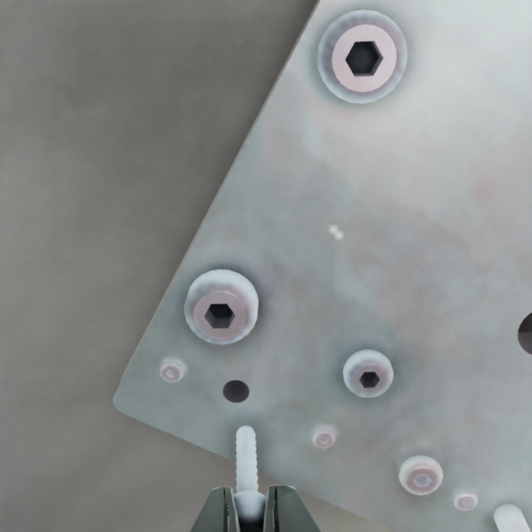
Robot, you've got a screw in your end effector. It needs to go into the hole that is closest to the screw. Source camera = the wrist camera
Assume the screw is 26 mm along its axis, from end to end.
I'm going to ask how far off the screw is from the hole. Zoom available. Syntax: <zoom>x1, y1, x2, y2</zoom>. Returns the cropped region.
<zoom>150, 312, 370, 532</zoom>
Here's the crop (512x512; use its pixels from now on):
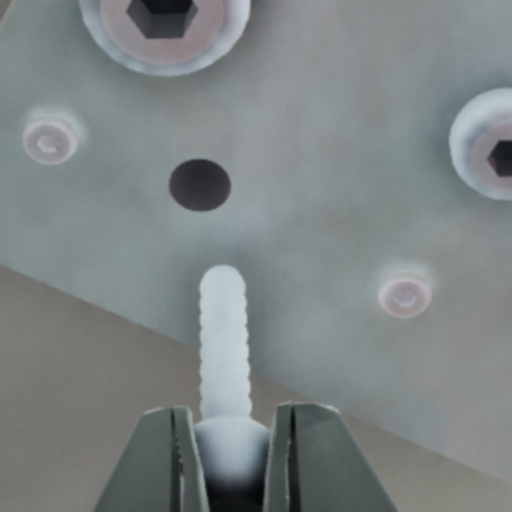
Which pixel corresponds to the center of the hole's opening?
[199, 185]
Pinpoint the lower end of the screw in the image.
[222, 280]
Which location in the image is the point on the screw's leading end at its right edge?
[245, 282]
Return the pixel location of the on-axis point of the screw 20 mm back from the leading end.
[227, 467]
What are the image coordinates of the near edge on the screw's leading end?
[224, 261]
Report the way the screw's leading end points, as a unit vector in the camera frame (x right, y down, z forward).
[-0.05, -0.38, 0.92]
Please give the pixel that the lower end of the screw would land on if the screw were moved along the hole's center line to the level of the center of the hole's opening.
[223, 262]
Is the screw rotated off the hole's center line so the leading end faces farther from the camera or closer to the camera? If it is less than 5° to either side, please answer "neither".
neither
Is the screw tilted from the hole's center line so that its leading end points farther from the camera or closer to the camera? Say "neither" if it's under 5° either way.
neither
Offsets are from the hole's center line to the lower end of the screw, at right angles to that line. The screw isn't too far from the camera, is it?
Yes, it is.
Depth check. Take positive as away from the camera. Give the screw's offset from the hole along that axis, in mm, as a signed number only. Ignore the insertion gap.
+7
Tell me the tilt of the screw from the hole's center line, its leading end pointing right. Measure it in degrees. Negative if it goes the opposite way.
-4
